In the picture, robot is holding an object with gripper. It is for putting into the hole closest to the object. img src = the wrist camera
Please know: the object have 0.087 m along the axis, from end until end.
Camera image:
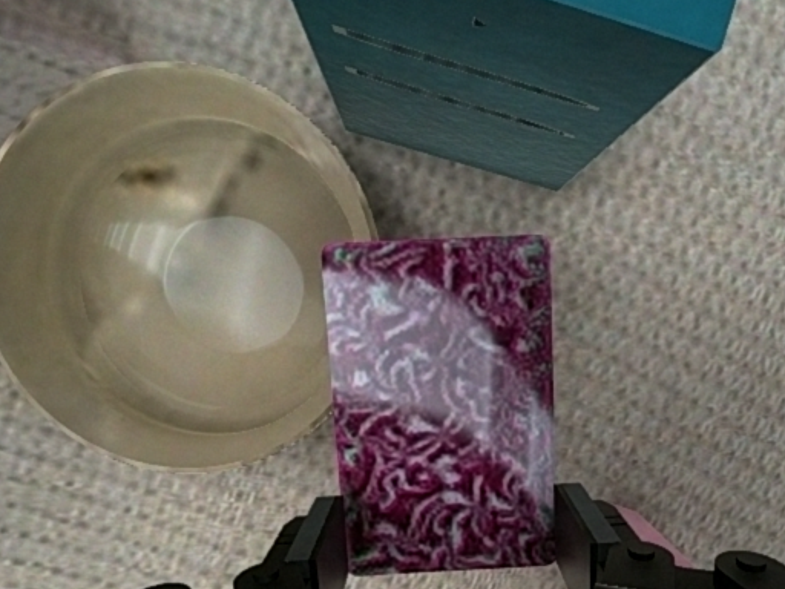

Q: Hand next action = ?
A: Tilt the object's rear end 17° to the left, pivoting on its leading end. Move the object 2.4 mm to the left. Then slide it straight in.

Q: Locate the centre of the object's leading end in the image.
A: [436, 238]

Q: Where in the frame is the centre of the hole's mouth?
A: [468, 70]

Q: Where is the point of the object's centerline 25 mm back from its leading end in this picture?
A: [441, 339]

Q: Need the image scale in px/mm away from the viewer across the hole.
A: 1.8

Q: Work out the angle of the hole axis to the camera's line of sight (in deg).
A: 68

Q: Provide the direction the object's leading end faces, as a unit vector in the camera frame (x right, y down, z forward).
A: [-0.05, -0.99, -0.14]

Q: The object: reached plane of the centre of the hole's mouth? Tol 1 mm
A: no

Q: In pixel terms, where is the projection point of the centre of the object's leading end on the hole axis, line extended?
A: [427, 236]

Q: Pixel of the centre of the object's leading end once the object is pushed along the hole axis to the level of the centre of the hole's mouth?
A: [478, 73]

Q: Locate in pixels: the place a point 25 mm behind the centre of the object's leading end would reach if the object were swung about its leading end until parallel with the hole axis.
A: [411, 336]
